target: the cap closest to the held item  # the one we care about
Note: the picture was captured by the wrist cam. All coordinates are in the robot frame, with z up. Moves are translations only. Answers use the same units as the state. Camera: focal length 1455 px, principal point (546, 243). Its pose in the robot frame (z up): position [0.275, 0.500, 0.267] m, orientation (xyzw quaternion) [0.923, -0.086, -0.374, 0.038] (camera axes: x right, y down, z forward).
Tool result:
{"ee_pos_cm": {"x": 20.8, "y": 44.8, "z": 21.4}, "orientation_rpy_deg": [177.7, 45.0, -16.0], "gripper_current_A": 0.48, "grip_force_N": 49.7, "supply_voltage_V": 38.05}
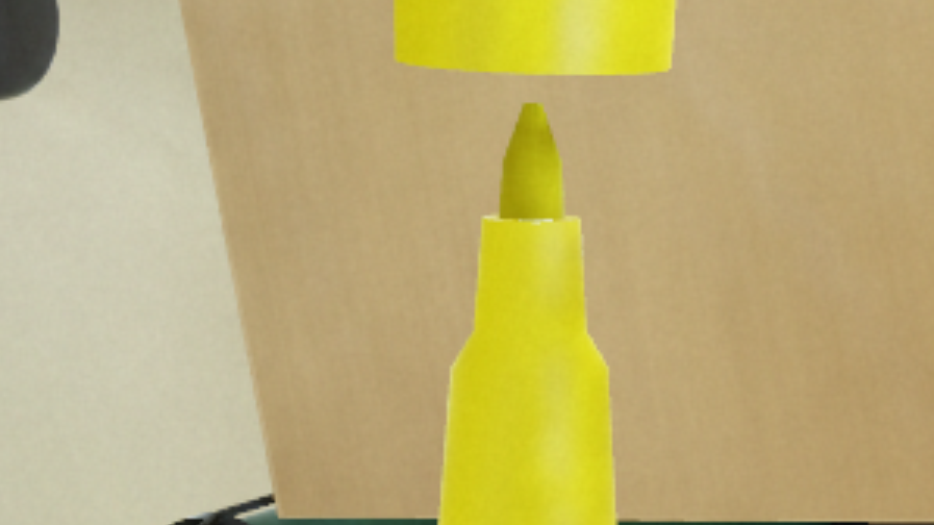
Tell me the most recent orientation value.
[177.7, 45.0, -16.0]

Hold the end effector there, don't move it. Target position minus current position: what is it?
{"x": 0.0, "y": 0.0, "z": 0.0}
